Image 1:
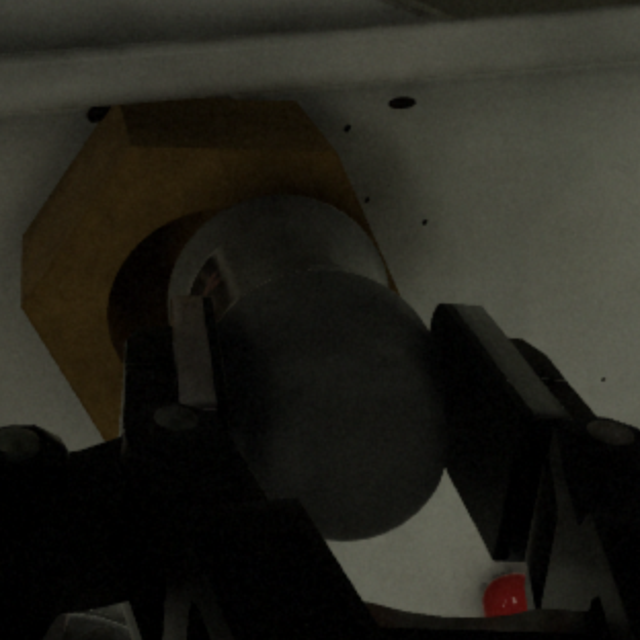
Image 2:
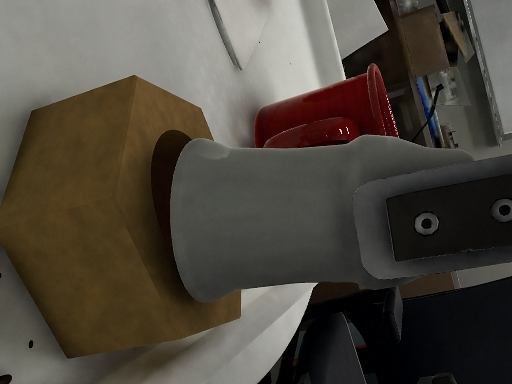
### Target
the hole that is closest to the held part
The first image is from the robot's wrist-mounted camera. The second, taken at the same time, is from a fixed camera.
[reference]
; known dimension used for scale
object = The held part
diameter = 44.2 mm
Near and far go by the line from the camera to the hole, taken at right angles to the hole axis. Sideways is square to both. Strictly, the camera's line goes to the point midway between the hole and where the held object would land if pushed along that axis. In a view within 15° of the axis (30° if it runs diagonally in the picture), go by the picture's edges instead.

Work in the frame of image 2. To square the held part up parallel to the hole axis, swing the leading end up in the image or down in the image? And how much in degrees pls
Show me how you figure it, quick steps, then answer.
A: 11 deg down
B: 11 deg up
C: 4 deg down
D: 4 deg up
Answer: Leading end at (201, 220)
30 mm back along its center line: (309, 214)
If it were straight, that would be at (305, 194)
The difference has a component of 21.2 px down in the image
At about 3.88 px/mm, that's 21.2 / 3.88 = 5.5 mm
Its rear end leans asin(5.5 / 30) = 11° that way, so its leading end points up in the image
So: A
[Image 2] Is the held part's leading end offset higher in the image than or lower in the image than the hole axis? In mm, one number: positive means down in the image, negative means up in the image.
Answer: +4.4
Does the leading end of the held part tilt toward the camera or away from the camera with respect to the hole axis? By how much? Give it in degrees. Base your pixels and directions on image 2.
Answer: toward, 4 deg
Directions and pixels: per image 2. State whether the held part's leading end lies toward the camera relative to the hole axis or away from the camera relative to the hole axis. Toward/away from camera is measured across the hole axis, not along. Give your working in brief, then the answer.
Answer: Image 2: leading end at (201, 220), hole at (193, 206)
Image 1: leading end at (276, 300), hole at (218, 310)
Let g be the gap along the axis, d the offset away from image 2's camera, and s the offset downward in image 2
s ≈ 4.4 mm
In image 2 it looks 1.1 mm out along the axis: 0.91 g + 0.42 d - 0.01 s = 1.1
In image 1 it looks 11.8 mm across the axis (right is positive): -0.97 d + 0.24 s = 11.8
Solving: g = 6.4 mm, d = -11.1 mm
So: toward
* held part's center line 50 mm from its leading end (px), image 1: (322, 398)
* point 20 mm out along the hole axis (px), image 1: (235, 360)
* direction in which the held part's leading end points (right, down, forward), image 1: [0.00, -0.23, 0.97]
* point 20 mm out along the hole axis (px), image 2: (255, 190)
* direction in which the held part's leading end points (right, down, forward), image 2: [-0.97, 0.06, 0.25]
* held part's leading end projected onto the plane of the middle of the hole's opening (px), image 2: (180, 225)
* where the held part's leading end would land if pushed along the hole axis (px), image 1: (270, 286)
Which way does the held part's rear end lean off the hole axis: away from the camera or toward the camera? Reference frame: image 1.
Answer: toward
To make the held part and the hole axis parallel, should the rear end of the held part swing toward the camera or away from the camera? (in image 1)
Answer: away
